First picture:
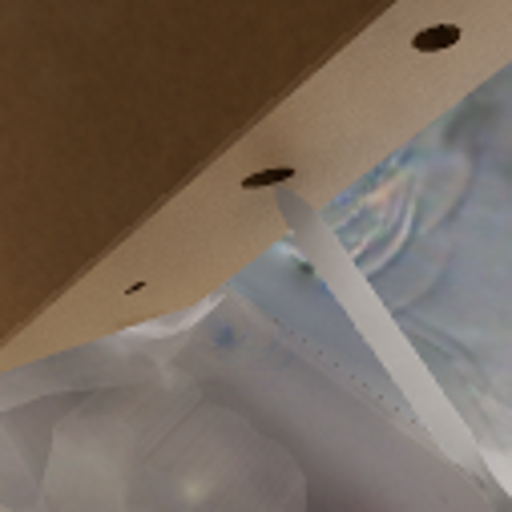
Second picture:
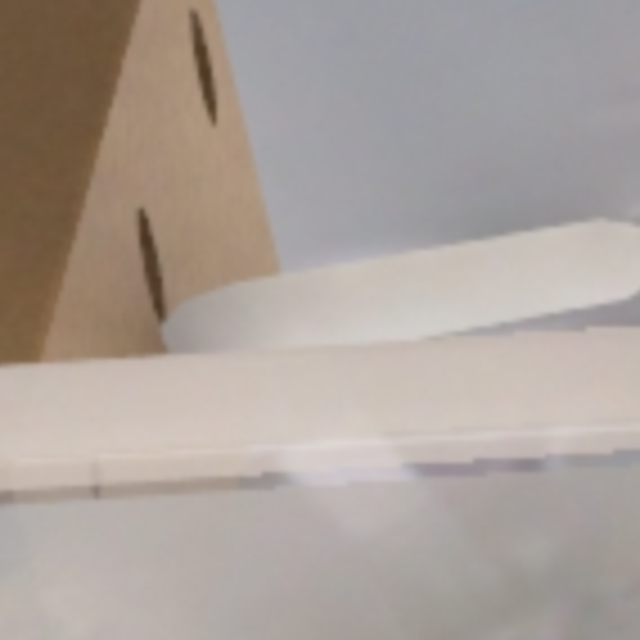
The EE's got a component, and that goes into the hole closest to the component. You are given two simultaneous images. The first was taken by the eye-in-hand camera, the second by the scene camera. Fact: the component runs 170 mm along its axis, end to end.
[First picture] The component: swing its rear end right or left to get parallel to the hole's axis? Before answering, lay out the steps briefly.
Leading end at (282, 188)
30 mm back along its center line: (451, 432)
If it were straight, that would be at (438, 439)
The difference has a component of 14.3 px right
At about 9.74 px/mm, that's 14.3 / 9.74 = 1.5 mm
Its rear end leans asin(1.5 / 30) = 3° that way, so its leading end points left
Final answer: left

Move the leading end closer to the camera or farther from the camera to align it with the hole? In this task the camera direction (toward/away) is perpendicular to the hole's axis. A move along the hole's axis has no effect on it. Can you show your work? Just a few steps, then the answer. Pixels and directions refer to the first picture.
The first picture: leading end at (282, 188), hole at (269, 177)
The second picture: leading end at (164, 341), hole at (151, 265)
Let g be the gap along the axis, d the offset away from the first picture's camera, and s the offset to the right in the first picture
s ≈ 0.5 mm
In the first picture it looks 1.5 mm out along the axis: 0.97 g + 0.23 d = 1.5
In the second picture it looks 5.1 mm across the axis (down is positive): 0.99 d - 0.14 s = 5.1
Solving: g = 0.3 mm, d = 5.2 mm
Final answer: closer

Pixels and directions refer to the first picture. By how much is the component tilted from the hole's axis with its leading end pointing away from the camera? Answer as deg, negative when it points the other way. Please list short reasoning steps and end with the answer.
If it were straight, the component would be seen about 78° from end-on
It's seen about 71° from end-on
Its rear end leans 78 - 71 = 7° closer to the camera, so its leading end points farther from the camera
Final answer: 7
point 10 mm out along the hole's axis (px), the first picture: (326, 268)
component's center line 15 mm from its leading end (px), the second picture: (379, 302)
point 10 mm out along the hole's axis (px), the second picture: (296, 259)
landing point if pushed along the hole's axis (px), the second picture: (159, 341)
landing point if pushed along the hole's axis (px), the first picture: (280, 185)
